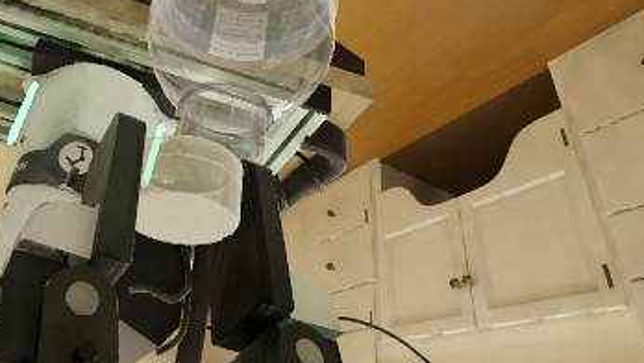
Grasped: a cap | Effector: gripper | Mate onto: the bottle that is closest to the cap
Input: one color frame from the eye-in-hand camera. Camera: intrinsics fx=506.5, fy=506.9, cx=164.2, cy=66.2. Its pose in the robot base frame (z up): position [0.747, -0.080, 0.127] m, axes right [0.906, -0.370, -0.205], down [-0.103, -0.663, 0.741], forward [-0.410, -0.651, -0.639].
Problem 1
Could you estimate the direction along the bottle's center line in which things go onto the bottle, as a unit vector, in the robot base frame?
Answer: [0.00, 0.00, -1.00]
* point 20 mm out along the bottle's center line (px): (209, 213)

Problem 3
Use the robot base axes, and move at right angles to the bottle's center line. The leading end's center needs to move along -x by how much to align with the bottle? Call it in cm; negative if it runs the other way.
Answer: -0.1
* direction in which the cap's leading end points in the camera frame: [0.12, -0.74, 0.66]
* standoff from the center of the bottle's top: 1.8 cm
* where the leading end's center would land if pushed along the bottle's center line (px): (196, 108)
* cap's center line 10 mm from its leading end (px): (179, 206)
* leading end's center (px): (183, 167)

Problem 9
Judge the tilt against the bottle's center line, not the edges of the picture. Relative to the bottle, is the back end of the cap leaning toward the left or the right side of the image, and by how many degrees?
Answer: Toward the right side, 5 degrees

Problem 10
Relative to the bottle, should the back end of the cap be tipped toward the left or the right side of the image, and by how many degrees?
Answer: Toward the left side, 5 degrees

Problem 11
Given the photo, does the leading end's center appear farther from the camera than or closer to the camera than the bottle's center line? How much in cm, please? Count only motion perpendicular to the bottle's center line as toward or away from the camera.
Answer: closer, 1.6 cm
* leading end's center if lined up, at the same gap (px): (210, 205)
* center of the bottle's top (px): (219, 148)

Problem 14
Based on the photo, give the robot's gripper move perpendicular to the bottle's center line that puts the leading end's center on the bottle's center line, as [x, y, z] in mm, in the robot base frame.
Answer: [0.7, -18.1, 0.0]
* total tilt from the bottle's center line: 5°
